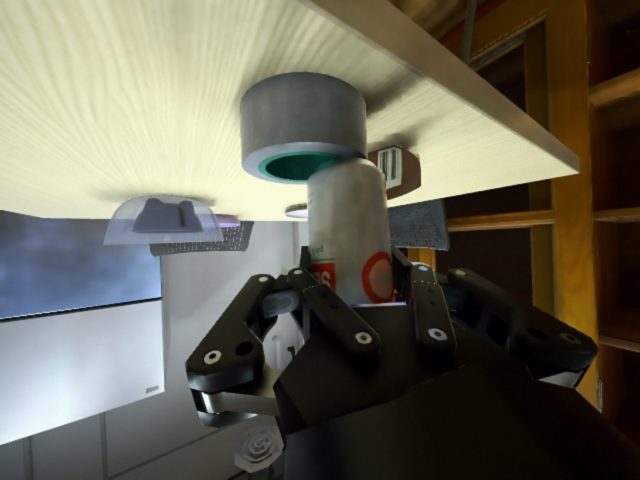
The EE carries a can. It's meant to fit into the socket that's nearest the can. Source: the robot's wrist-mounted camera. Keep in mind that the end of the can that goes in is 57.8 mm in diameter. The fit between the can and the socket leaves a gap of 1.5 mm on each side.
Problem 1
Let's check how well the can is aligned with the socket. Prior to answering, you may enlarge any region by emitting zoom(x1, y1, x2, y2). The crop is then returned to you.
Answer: zoom(190, 50, 510, 370)
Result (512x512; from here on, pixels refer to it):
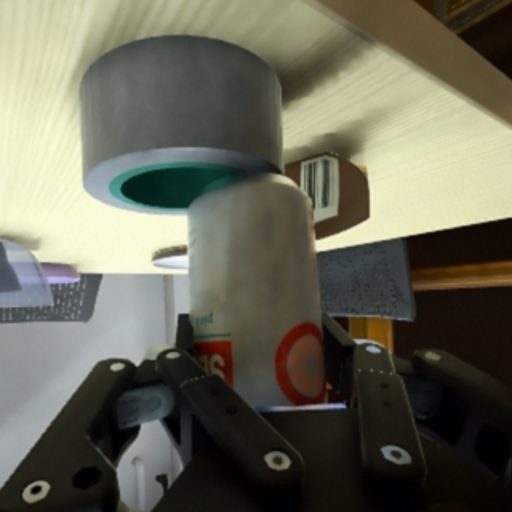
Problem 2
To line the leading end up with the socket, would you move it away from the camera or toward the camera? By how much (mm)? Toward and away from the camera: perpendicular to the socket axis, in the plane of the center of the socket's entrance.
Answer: Unclear from this view: somewhere between 2.0 mm toward and 8.0 mm away. I'd look again from closer, or from another side.
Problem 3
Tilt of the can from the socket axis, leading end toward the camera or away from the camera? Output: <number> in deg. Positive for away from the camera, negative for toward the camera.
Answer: 7.8
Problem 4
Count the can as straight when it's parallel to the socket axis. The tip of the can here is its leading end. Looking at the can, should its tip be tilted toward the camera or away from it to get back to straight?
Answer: toward
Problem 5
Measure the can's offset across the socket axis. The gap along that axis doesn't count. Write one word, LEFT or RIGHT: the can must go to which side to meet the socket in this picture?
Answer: LEFT
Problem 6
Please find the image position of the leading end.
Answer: (247, 195)
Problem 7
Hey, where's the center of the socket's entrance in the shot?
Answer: (185, 191)
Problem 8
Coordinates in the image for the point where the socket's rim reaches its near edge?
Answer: (177, 167)
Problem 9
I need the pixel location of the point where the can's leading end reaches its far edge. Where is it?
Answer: (244, 214)
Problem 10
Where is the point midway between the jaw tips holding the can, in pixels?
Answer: (248, 328)
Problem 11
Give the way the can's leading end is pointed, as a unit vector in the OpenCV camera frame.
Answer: [-0.03, -0.99, 0.13]
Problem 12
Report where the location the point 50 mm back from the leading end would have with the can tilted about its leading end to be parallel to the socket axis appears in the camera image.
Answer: (251, 302)
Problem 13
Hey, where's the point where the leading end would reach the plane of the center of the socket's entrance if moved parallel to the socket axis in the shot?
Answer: (247, 186)
